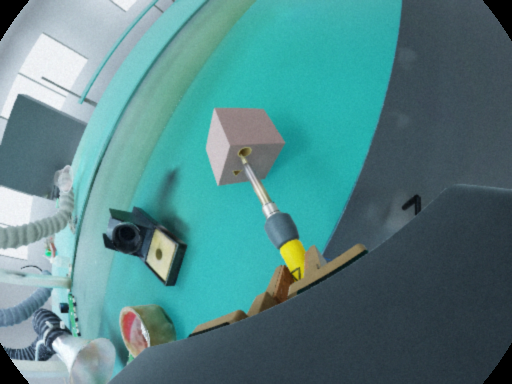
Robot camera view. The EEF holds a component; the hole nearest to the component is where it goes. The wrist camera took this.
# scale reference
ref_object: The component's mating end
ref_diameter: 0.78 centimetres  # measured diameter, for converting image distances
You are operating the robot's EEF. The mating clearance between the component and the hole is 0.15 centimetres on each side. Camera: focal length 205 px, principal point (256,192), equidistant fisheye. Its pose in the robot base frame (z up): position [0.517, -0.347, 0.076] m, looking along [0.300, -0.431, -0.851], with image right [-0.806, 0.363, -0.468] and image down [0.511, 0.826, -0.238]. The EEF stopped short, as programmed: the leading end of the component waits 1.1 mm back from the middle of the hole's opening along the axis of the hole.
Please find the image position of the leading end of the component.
(240,154)
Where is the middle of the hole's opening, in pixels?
(244,152)
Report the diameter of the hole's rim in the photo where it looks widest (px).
13 px
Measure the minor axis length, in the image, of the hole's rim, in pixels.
7 px
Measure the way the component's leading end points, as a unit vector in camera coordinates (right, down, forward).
[-0.39, -0.75, 0.54]
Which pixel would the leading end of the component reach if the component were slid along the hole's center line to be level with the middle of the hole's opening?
(240,153)
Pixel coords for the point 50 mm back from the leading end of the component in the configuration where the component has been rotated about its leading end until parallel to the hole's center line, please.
(262,204)
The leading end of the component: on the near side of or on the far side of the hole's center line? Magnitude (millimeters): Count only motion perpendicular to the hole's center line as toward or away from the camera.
near side, 1 mm
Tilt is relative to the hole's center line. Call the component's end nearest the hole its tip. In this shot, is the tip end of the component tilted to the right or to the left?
It's tilted to the left.
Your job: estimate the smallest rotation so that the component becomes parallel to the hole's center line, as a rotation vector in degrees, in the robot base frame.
[-6, 0, -5]
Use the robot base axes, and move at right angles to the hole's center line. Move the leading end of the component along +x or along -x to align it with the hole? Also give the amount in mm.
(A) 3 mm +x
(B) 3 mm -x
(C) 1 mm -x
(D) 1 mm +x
B
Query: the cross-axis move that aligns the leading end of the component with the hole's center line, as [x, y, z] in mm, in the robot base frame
[-3.3, 0.0, -2.5]
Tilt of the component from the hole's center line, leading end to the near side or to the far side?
far side
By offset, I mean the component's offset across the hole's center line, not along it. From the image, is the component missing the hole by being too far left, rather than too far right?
Yes
